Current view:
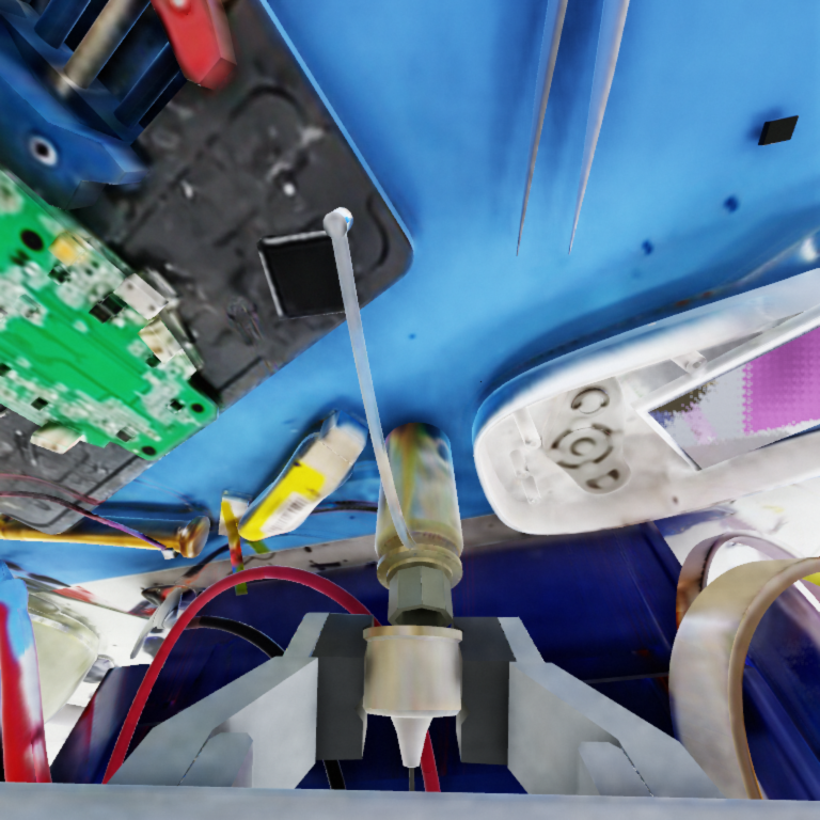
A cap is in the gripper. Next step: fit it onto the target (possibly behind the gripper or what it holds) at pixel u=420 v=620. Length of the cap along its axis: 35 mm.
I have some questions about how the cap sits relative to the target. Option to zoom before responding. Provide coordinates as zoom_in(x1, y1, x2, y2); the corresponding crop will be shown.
zoom_in(300, 540, 580, 820)
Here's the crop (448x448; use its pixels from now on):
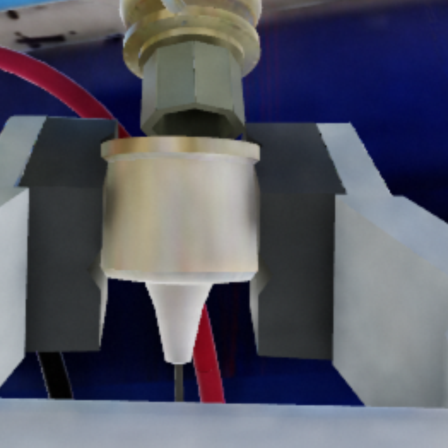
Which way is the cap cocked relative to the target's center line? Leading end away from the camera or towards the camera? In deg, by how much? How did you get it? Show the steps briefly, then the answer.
If it were straight, the cap would be seen about 67° from end-on
It's seen about 84° from end-on
Its back end leans 84 - 67 = 17° away from the camera, so its leading end points towards the camera
So: towards, 17°
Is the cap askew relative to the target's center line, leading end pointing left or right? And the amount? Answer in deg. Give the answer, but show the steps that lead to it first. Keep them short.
Leading end at (180, 146)
20 mm back along its center line: (177, 371)
If it were straight, that would be at (181, 370)
The difference has a component of 4.1 px left
At about 9.96 px/mm, that's 4.1 / 9.96 = 0.4 mm
Its back end leans asin(0.4 / 20) = 1° that way, so its leading end points right
So: right, 1°
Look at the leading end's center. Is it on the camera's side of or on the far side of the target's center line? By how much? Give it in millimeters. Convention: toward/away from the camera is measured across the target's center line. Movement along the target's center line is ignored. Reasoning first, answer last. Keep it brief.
Leading end at (180, 146), target at (193, 128)
Gap along the axis ≈ 3.0 mm
Pushed straight on, it lands at (180, 121)
Its miss has a component of 7.3 px towards the camera
Scale that way ≈ 3.64 px/mm
Offset = 7.3 / 3.64 = 2.0 mm
So: camera's side, 2.0 mm
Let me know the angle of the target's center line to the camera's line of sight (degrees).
66°
